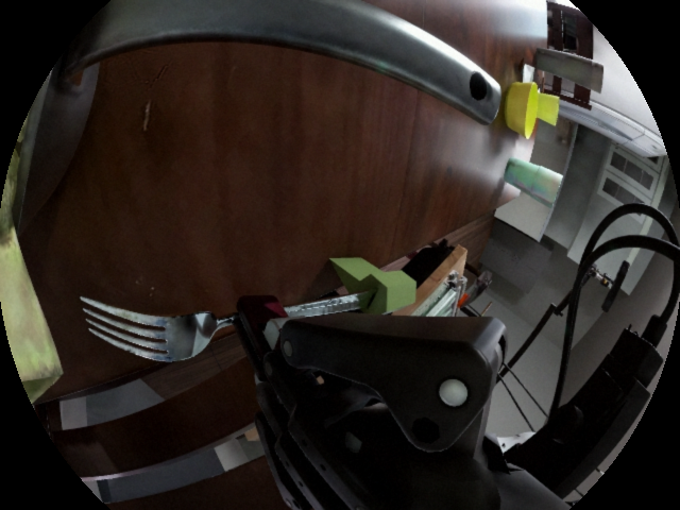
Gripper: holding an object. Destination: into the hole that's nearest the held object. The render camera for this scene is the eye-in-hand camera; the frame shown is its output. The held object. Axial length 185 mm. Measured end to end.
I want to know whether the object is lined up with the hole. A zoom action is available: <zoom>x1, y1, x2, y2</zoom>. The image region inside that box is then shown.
<zoom>290, 250, 400, 360</zoom>
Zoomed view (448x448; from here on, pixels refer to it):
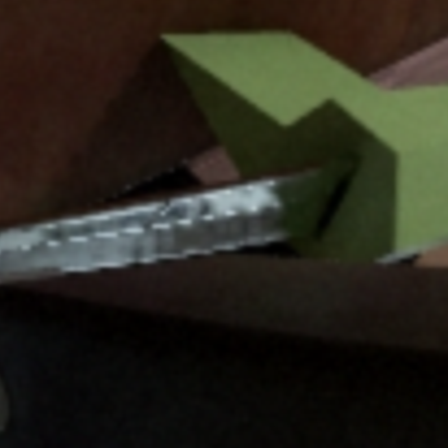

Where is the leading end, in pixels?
[331, 192]

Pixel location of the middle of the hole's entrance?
[329, 191]

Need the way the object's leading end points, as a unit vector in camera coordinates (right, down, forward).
[0.67, 0.02, 0.74]

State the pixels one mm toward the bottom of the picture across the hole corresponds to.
5.0

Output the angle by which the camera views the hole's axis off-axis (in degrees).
41 deg

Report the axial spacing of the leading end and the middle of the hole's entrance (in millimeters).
1 mm

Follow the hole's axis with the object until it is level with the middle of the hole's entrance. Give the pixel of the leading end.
[335, 191]

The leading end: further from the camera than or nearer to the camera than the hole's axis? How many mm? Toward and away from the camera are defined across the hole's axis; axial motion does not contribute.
nearer, 2 mm

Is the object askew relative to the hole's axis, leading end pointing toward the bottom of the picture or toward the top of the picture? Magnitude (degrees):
0 deg

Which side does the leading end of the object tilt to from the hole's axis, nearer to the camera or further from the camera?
further

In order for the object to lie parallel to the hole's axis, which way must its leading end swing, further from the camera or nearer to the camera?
nearer

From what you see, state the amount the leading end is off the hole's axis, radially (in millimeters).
2 mm
